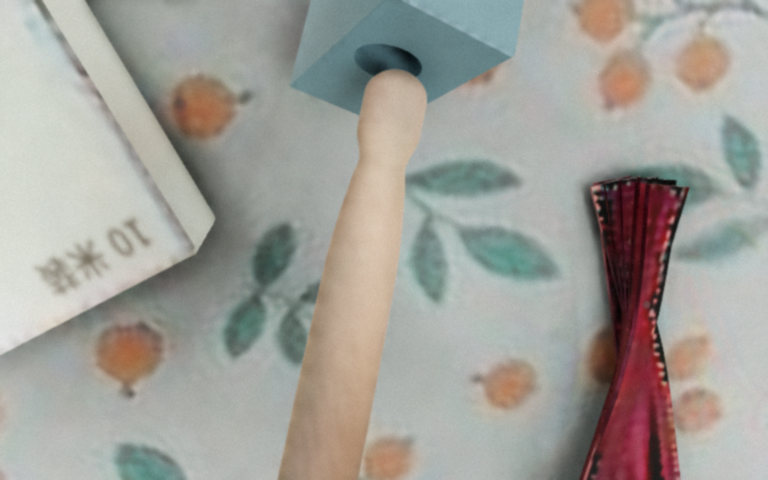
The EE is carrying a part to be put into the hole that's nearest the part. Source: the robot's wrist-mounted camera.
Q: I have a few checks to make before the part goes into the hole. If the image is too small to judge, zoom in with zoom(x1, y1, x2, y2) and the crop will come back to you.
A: zoom(210, 0, 560, 350)
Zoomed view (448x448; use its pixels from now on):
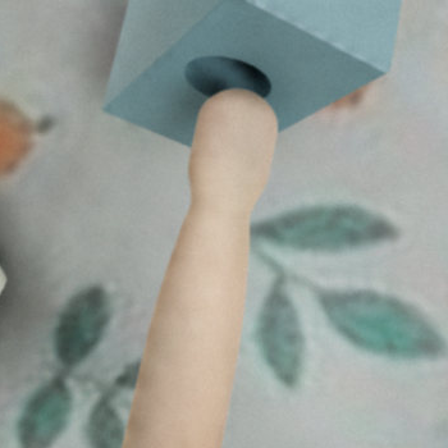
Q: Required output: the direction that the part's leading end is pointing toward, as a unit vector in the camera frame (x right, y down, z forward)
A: [0.19, -0.96, 0.18]
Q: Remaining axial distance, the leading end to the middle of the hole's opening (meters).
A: 0.0029 m
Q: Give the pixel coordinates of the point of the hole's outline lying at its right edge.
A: [271, 90]
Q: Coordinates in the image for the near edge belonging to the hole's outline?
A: [231, 58]
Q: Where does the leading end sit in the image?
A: [244, 92]
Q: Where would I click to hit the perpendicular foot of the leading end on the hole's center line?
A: [224, 94]
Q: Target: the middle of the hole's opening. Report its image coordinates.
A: [227, 80]
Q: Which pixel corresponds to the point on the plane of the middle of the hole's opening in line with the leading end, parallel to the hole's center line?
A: [247, 78]
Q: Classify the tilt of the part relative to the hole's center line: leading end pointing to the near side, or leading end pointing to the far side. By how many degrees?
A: 3° to the near side
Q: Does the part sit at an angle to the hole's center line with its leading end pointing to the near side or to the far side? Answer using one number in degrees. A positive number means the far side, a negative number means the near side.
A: -3
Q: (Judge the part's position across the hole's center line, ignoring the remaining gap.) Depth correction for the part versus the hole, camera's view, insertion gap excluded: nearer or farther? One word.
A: farther
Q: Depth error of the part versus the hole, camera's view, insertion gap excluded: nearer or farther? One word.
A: nearer
